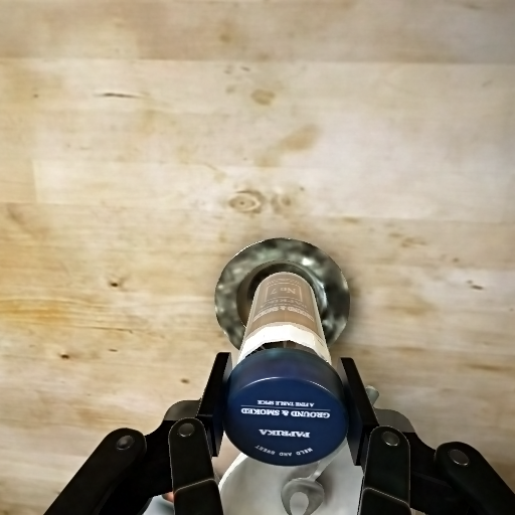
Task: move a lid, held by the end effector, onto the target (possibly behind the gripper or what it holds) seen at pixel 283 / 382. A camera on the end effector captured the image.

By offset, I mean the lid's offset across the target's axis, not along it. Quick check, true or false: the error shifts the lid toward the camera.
False
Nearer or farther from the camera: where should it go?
nearer
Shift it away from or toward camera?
Toward
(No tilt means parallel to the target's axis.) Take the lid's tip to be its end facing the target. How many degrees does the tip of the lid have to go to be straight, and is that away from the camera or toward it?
10.0°, away from the camera
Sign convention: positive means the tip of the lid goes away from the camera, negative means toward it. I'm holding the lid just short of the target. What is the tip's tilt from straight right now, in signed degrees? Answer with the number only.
-10.0
